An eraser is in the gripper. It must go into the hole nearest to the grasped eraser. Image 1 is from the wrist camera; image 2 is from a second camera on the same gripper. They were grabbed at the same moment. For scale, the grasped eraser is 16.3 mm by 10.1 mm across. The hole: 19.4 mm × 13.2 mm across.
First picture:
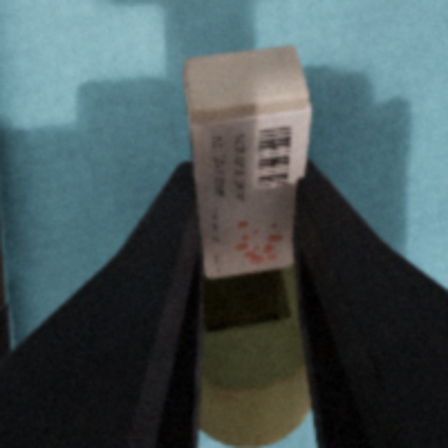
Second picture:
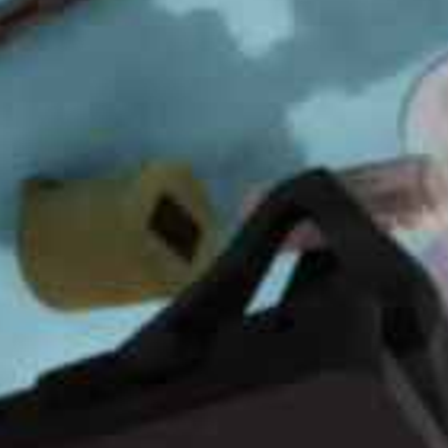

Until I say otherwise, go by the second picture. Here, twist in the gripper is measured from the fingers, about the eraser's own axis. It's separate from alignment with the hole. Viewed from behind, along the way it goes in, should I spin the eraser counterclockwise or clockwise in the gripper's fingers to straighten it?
clockwise
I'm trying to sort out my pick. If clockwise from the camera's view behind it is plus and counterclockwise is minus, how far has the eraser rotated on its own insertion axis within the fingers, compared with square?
-7.0°
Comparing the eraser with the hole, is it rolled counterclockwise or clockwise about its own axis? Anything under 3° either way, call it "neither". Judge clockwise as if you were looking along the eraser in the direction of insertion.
neither
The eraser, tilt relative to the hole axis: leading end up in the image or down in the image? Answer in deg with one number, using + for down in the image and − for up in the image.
-1.1
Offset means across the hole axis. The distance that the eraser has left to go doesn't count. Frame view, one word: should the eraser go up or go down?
up
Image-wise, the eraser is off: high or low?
Low
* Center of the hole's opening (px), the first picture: (241, 295)
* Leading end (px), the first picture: (246, 250)
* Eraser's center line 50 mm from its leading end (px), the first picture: (245, 79)
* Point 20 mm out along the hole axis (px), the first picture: (238, 253)
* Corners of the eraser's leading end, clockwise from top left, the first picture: (201, 234), (282, 222), (292, 268), (208, 281)
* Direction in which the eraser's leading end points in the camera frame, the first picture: [0.01, 0.66, 0.75]
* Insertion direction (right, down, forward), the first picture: [0.04, 0.66, 0.75]
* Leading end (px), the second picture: (254, 223)
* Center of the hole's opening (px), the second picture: (176, 228)
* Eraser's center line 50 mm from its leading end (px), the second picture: (437, 190)
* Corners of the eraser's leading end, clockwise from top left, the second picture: (243, 190), (274, 227), (266, 256), (233, 219)
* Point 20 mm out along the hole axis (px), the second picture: (234, 216)
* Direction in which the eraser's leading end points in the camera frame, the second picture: [-0.81, 0.17, 0.57]
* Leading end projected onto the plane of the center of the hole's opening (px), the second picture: (175, 239)
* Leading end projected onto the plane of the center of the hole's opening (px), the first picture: (249, 307)
